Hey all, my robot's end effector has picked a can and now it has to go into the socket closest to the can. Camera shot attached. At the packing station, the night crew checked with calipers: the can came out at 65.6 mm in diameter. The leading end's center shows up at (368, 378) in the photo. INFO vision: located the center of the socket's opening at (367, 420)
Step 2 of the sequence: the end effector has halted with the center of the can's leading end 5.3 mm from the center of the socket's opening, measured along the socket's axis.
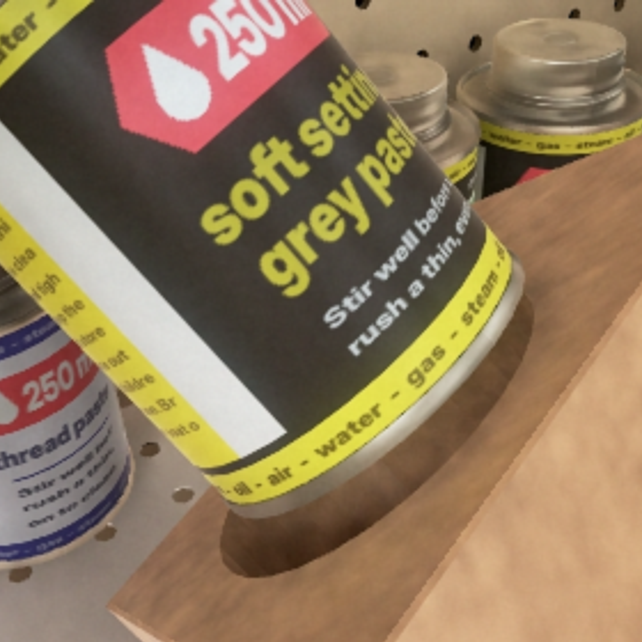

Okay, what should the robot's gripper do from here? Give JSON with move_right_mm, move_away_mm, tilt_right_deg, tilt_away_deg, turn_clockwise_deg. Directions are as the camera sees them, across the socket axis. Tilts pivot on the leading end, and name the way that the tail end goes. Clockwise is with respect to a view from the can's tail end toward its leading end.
{"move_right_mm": -5.1, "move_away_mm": -0.9, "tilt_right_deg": -1, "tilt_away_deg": 0, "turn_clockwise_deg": 0}

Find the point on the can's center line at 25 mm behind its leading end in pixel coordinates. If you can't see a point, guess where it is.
(275, 272)

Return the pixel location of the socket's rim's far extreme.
(332, 377)

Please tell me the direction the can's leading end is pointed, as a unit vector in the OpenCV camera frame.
[0.65, 0.73, 0.21]

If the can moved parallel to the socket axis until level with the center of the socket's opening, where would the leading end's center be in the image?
(387, 399)
